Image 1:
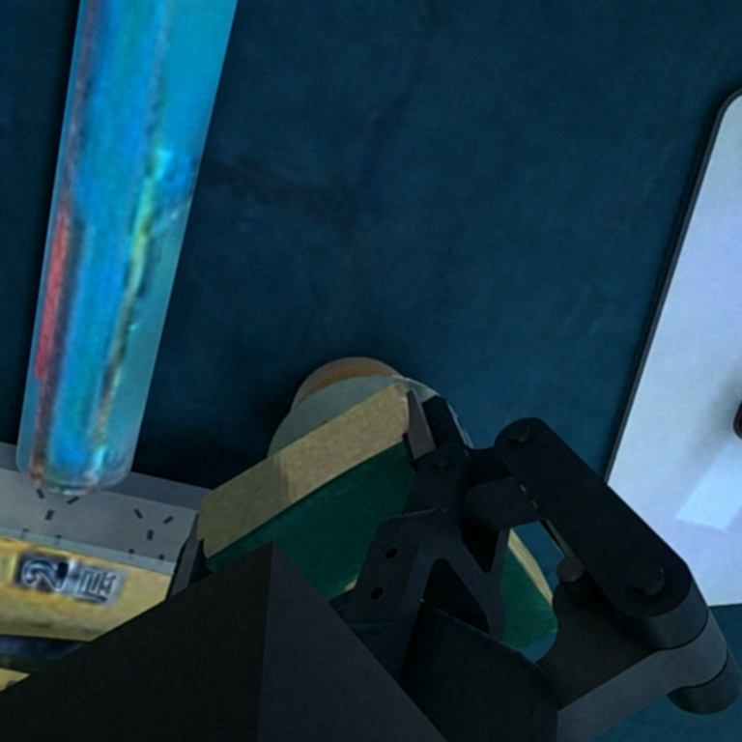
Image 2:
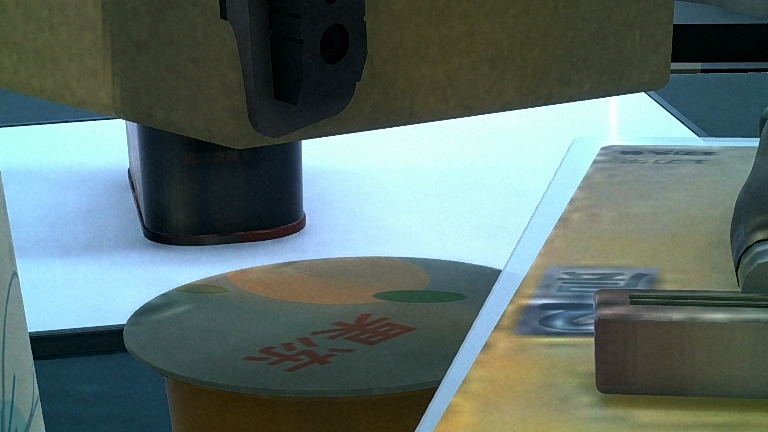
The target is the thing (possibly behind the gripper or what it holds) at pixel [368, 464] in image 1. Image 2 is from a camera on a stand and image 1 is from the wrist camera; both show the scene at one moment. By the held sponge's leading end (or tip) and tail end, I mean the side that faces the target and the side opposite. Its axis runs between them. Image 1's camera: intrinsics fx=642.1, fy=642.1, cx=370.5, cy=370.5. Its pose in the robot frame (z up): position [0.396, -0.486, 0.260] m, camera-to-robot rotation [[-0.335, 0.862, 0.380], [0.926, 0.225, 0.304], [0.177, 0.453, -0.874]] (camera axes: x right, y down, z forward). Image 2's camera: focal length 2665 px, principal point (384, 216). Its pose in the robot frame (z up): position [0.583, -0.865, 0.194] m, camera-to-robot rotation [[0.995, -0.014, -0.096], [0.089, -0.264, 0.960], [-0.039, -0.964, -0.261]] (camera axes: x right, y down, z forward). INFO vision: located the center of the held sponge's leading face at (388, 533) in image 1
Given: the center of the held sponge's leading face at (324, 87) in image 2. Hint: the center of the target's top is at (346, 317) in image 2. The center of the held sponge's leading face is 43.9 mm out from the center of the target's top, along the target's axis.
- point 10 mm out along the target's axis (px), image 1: (372, 479)
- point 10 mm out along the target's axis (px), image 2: (343, 265)
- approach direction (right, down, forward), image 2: [0.04, 0.96, 0.26]
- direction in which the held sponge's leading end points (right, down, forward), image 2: [-0.06, 0.97, 0.21]
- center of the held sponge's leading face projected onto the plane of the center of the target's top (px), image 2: (335, 320)
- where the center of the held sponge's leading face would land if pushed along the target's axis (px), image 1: (366, 460)

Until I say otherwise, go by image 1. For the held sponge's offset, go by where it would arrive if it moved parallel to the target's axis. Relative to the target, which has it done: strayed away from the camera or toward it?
toward

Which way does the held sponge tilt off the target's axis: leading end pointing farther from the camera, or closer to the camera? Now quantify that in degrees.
6.2° closer

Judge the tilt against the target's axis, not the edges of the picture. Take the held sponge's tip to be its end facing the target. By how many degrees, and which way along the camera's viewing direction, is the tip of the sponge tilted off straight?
6.2° toward the camera

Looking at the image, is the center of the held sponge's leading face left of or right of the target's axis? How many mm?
0.1 mm left

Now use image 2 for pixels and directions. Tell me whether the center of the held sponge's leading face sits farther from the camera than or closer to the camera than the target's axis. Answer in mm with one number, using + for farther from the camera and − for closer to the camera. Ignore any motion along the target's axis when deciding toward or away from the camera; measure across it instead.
-1.1

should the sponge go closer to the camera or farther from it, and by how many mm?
farther from the camera, 1.1 mm

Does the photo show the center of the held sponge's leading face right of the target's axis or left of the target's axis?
left

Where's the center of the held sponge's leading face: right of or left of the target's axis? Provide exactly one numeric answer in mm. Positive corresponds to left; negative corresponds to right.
2.0

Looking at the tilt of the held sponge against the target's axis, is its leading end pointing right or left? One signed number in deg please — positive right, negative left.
-5.7
